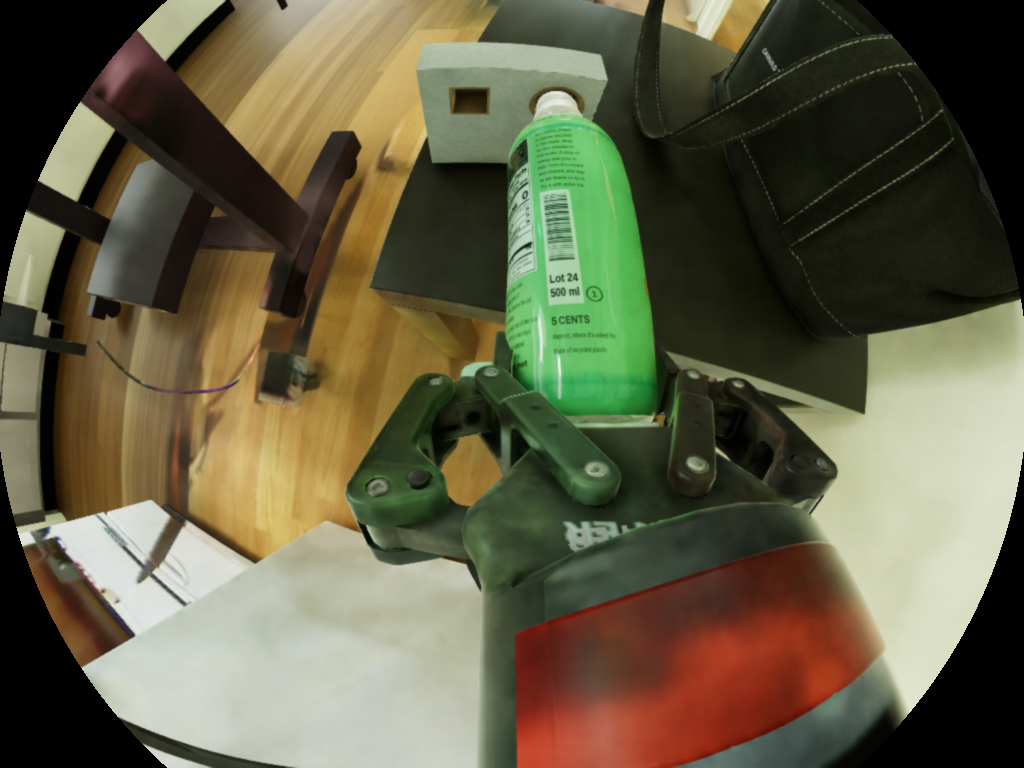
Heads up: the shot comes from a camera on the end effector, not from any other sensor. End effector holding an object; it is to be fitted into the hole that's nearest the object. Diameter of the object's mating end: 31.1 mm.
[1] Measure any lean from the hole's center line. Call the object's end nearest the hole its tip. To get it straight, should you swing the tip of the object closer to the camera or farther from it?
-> closer

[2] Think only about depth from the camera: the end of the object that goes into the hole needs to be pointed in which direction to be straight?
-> Toward the camera

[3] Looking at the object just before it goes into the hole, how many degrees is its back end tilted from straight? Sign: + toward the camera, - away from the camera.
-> +5°

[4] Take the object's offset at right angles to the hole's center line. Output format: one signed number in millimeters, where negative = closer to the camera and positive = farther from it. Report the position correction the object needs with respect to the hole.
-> 18

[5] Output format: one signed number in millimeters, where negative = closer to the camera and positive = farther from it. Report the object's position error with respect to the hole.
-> -18

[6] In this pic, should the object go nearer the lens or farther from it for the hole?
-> Farther
